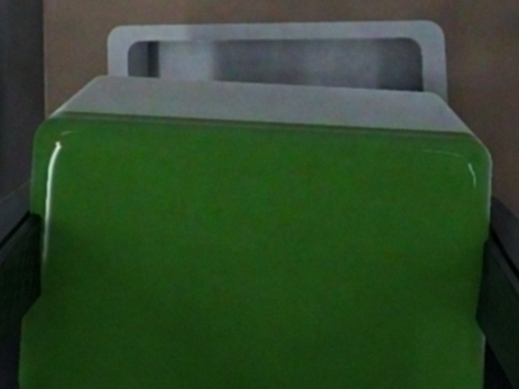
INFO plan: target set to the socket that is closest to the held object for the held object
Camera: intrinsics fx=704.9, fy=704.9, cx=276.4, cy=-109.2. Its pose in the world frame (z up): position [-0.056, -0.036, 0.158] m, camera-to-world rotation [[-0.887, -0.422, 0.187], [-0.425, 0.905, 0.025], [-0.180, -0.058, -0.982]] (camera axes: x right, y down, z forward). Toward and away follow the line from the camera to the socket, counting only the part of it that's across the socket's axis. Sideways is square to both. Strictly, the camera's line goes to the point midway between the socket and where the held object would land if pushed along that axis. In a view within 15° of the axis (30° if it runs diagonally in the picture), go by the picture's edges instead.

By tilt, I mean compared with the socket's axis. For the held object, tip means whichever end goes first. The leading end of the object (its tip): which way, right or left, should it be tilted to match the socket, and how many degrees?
Right, 9°

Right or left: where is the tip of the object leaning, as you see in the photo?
left

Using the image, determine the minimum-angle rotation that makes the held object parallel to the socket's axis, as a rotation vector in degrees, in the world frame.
[-4, 10, 0]

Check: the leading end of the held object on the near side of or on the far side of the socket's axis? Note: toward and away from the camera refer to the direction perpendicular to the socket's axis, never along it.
Far side

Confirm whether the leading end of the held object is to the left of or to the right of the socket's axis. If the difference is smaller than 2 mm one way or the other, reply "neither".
Right

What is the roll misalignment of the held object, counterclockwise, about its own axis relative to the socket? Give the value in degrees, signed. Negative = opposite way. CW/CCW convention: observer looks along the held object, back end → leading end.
-5

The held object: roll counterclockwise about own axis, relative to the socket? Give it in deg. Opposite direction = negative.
-5

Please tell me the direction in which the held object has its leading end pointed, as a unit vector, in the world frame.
[0.17, 0.06, -0.98]

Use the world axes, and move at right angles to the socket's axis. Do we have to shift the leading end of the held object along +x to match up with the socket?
Yes

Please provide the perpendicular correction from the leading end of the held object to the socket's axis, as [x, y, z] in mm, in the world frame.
[2.8, -0.9, 0.0]
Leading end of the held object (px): [260, 208]
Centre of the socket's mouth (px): [272, 150]
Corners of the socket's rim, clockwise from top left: [127, 41], [421, 37], [433, 270], [132, 257]
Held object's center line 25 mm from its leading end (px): [254, 300]
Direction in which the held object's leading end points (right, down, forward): [0.00, 0.04, 1.00]
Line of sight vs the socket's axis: 20°
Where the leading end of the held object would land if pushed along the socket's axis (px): [284, 162]
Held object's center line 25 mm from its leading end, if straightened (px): [215, 294]
